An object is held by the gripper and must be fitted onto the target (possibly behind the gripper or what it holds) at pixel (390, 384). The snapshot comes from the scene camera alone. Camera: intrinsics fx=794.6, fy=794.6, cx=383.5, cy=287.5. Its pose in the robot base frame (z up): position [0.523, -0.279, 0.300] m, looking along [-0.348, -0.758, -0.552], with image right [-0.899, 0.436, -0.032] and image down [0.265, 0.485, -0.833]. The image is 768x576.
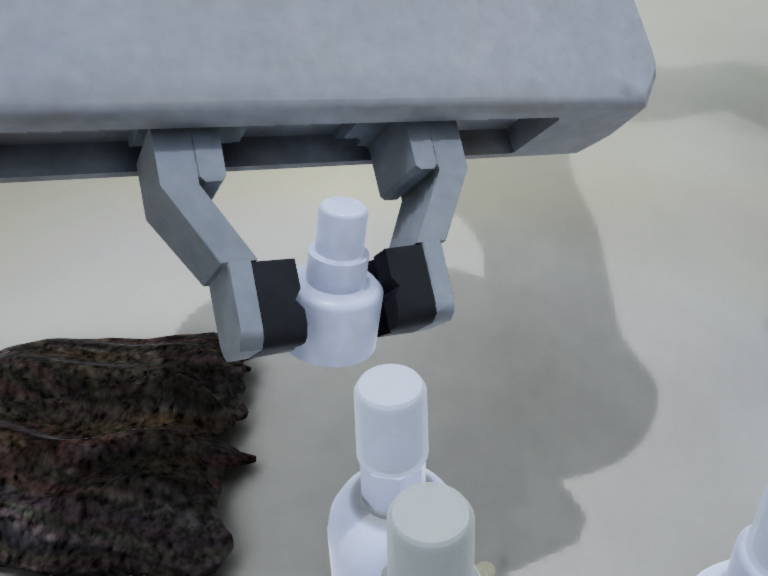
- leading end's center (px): (328, 339)
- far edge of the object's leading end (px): (328, 313)
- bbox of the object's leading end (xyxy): [281, 314, 375, 367]
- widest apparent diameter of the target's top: 69 px
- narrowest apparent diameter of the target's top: 45 px
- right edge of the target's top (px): (424, 381)
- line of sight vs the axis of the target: 49.6°
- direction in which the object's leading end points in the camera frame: [-0.13, 0.86, 0.50]
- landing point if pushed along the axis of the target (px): (332, 380)
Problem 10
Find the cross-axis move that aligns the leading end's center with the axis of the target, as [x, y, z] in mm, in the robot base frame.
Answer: [-11.6, 7.7, 0.0]
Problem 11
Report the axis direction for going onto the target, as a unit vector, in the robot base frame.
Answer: [0.00, 0.00, -1.00]
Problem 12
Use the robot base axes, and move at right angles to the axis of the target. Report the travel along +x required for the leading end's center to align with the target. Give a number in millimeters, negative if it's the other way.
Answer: -11.6
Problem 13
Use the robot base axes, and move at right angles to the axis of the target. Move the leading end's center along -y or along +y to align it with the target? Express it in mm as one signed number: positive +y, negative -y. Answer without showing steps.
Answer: 7.7
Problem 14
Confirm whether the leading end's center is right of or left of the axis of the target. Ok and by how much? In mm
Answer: left, 13.6 mm
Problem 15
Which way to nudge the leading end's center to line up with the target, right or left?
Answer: right
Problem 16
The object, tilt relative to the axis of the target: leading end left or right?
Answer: left
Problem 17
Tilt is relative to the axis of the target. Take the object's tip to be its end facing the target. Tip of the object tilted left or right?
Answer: Left
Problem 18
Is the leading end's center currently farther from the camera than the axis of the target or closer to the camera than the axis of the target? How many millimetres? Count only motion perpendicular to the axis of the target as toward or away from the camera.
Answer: farther, 2.7 mm
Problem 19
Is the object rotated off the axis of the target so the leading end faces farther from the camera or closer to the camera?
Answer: closer
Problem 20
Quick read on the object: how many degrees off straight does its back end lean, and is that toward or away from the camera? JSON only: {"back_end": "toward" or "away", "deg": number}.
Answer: {"back_end": "away", "deg": 2.9}
